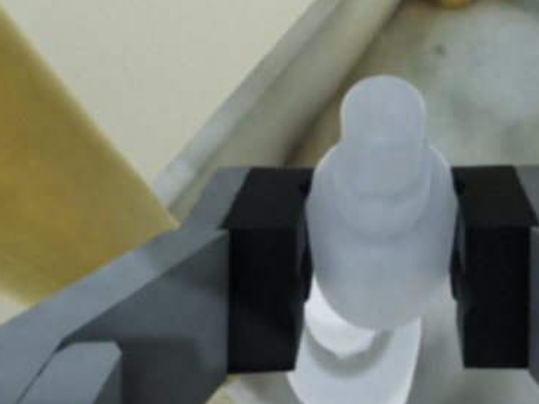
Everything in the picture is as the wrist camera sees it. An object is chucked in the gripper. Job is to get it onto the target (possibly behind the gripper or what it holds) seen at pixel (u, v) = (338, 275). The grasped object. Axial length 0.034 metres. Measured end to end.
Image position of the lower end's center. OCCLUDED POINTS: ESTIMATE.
[382, 245]

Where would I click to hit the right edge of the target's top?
[379, 275]

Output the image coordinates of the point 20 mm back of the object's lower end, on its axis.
[382, 170]

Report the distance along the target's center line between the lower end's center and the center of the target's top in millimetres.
Can't tell exactly from nearly end-on: roughly 24 to 38 mm. A look from the side would help.

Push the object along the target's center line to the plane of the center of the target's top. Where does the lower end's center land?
[384, 292]

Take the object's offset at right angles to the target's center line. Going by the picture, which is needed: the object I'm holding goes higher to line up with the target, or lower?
higher

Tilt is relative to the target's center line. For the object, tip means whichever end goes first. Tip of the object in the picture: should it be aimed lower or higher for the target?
higher

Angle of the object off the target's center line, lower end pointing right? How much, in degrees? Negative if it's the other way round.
0

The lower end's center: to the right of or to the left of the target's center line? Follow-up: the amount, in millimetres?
right, 9.3 mm

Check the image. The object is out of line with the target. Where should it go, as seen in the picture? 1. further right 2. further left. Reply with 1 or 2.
2
